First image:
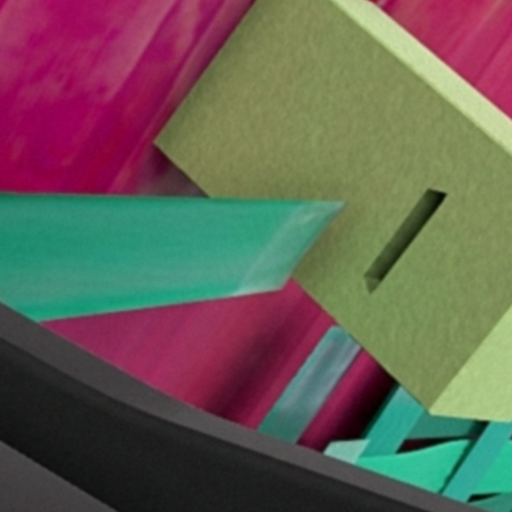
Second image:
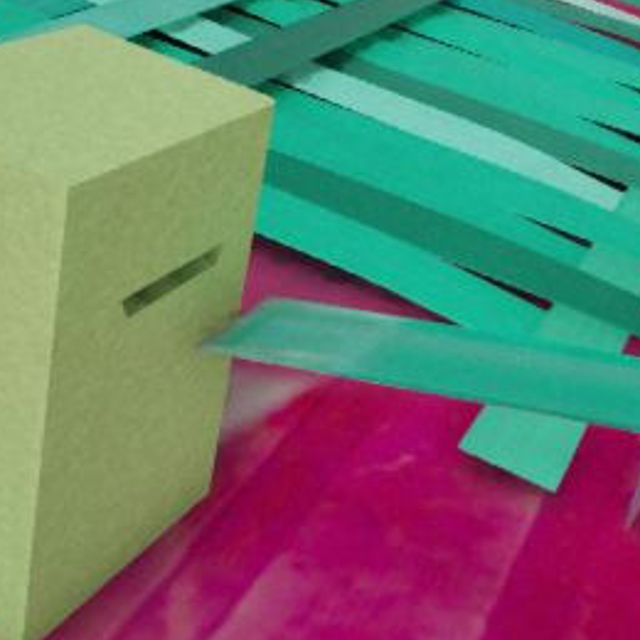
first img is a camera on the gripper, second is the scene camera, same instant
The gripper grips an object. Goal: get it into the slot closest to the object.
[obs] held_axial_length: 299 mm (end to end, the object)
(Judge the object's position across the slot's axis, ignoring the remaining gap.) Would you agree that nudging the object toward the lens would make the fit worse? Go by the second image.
No
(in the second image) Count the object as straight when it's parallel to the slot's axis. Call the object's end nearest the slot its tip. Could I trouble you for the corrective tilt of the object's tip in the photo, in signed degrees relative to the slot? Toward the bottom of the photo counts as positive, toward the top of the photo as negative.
-11°
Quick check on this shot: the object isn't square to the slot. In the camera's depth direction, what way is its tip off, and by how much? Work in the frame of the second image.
Away from the camera, 10°
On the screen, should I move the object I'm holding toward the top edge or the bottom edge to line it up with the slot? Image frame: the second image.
top
